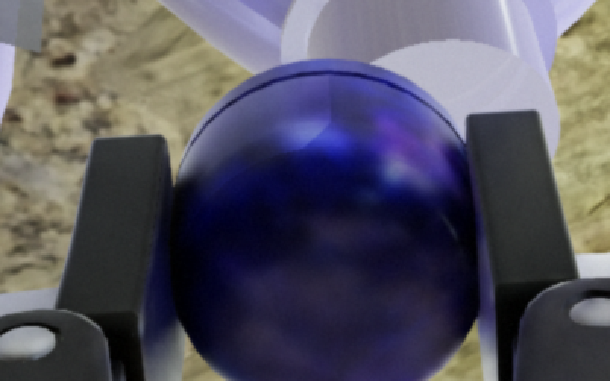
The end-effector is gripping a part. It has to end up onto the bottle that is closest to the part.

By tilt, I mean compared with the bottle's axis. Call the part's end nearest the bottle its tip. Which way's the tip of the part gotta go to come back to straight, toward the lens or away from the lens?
Toward

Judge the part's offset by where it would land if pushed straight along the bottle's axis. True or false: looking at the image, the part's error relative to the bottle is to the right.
False

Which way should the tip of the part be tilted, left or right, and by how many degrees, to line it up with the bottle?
Left, 2 degrees

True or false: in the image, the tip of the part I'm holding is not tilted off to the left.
True

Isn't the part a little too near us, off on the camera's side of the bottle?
Yes

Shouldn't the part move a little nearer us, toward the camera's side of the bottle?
No
